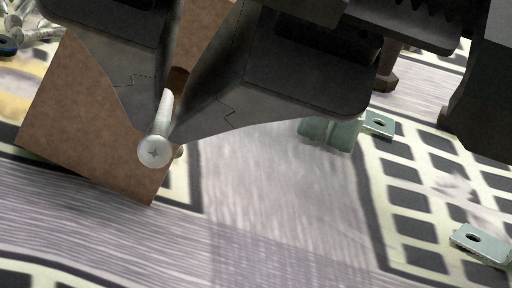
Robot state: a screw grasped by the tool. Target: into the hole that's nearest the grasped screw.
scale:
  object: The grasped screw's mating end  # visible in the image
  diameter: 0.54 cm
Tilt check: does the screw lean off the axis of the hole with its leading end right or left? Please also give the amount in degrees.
Left, 3°
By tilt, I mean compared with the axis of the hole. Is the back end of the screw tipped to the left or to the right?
right
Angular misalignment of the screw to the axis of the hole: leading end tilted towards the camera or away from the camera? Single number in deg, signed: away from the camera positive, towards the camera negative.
5
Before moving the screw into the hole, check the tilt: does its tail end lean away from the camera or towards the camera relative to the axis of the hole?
Towards
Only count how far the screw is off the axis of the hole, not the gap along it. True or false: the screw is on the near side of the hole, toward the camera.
True
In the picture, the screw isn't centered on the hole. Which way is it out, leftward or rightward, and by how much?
Leftward, 1.9 mm
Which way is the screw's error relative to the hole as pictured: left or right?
Left
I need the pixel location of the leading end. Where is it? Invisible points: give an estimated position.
(163, 96)
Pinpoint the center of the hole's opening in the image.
(176, 82)
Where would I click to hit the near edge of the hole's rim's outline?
(181, 67)
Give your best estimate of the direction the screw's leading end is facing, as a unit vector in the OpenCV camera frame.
[0.00, -0.31, 0.95]
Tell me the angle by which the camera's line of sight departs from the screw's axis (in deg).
17°
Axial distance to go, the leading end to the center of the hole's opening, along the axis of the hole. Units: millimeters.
15.1 mm
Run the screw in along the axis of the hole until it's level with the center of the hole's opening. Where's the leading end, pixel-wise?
(170, 77)
